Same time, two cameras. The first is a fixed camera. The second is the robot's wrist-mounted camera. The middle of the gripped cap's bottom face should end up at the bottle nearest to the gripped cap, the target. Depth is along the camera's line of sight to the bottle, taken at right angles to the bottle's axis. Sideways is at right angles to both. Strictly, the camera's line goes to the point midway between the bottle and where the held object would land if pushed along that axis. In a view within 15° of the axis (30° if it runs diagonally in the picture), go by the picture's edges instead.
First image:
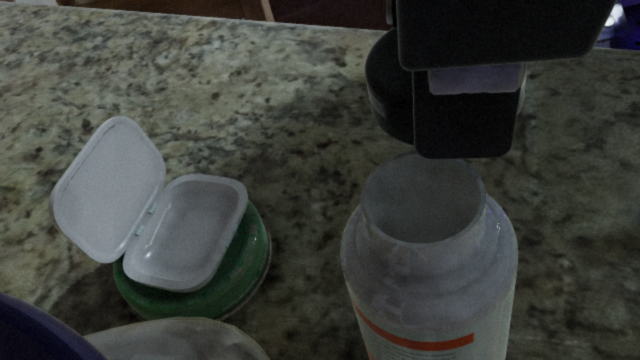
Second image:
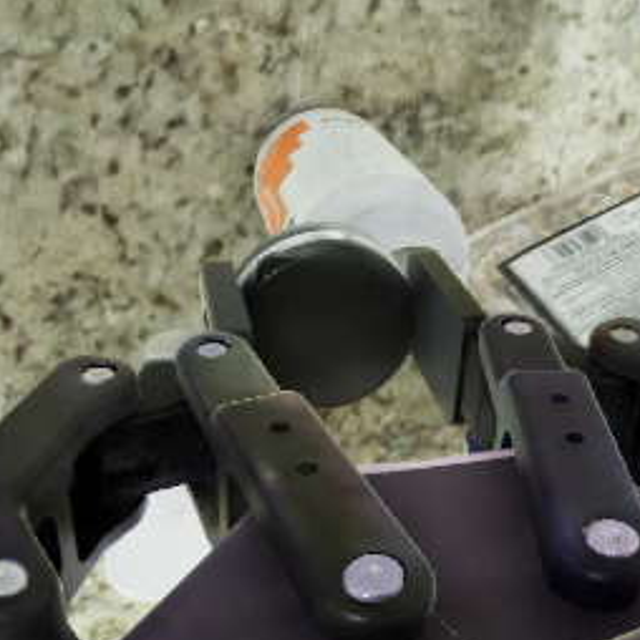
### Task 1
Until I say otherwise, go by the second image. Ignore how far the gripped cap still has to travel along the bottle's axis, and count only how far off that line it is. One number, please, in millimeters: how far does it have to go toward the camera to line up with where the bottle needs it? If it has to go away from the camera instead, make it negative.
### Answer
-19.0 mm

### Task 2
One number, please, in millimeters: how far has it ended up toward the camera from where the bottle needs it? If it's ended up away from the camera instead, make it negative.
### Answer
+19.0 mm

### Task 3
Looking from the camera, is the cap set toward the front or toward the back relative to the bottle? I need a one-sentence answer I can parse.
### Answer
It is set toward the front.

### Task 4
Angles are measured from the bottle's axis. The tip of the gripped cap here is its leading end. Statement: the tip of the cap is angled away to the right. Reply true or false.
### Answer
true

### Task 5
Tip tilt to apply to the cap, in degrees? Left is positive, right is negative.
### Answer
+2°

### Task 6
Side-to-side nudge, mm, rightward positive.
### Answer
18.6 mm
